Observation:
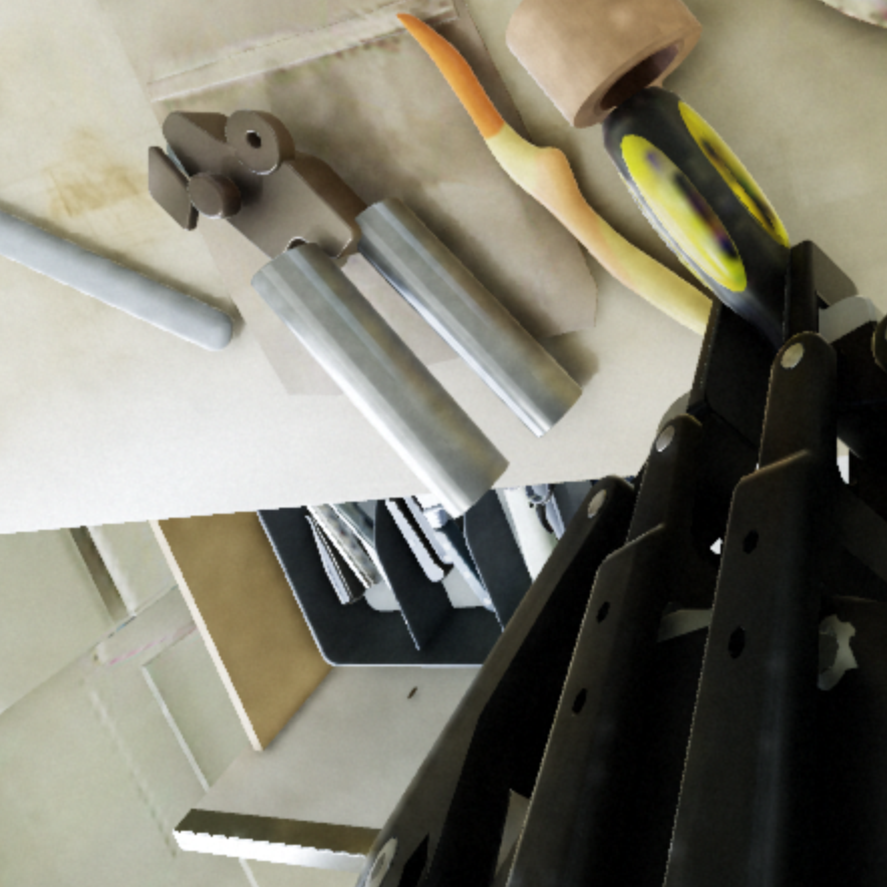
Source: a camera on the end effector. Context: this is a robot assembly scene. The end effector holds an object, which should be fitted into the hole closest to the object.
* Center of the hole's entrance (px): [639, 78]
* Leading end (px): [628, 104]
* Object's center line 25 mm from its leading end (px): [686, 179]
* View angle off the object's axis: 76°
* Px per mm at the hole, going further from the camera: 0.9
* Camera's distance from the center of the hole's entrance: 13.2 cm
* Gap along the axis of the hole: 2.7 mm
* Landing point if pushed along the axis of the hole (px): [621, 95]
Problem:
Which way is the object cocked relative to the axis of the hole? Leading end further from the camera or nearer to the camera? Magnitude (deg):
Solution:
2° further
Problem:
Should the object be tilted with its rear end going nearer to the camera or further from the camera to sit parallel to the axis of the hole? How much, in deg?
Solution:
2° further
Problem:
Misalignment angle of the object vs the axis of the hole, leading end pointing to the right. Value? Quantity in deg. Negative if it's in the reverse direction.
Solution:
1
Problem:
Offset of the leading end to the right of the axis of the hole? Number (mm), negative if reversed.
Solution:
-6.5
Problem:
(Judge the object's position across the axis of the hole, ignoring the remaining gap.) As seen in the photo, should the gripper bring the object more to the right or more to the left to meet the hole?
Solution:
It should bring it more to the right.
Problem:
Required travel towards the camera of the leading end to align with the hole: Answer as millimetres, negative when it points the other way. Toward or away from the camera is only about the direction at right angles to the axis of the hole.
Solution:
2.9
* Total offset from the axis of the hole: 7.1 mm
